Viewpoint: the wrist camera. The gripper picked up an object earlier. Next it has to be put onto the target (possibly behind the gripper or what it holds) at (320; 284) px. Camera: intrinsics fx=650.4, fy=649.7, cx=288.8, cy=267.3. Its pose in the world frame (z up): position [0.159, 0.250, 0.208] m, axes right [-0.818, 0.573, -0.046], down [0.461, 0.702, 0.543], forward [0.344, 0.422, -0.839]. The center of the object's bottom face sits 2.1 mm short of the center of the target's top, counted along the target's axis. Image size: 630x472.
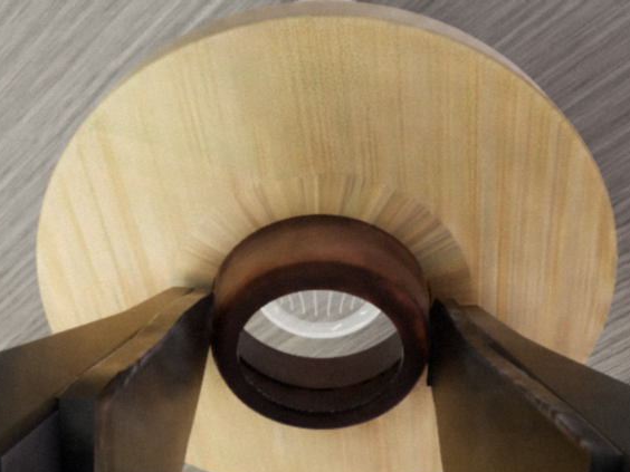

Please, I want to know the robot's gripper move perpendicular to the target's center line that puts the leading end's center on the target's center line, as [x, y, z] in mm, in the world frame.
[1.6, 2.5, 0.0]

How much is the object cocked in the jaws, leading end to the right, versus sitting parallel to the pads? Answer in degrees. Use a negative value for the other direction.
0

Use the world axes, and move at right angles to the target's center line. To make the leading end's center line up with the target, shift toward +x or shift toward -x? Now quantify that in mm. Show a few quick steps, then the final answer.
Move to the right ≈ 0.1 mm, along [-0.83, 0.56, 0.00]
Move away from the viewer ≈ 3.0 mm, along [0.56, 0.83, 0.00]
x: 0.1 × -0.83 + 3.0 × 0.56 = 1.6 mm
So: +x, 1.6 mm

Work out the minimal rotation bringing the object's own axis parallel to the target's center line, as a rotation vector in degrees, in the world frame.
[0, 0, 0]

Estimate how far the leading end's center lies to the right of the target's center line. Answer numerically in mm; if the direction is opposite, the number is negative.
-0.1

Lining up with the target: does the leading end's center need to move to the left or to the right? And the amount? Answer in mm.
Right, 0.1 mm

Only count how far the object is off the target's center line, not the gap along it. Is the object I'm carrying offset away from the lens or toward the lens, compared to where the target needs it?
It's offset toward the lens.

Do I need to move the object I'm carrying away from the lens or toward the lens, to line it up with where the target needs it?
I need to move it away from the lens.

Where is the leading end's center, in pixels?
(320, 278)

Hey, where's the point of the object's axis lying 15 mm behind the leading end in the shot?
(319, 318)

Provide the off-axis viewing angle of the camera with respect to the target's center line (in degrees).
34 degrees

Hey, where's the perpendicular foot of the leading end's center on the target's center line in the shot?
(320, 289)

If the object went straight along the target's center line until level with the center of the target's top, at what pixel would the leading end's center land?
(320, 273)
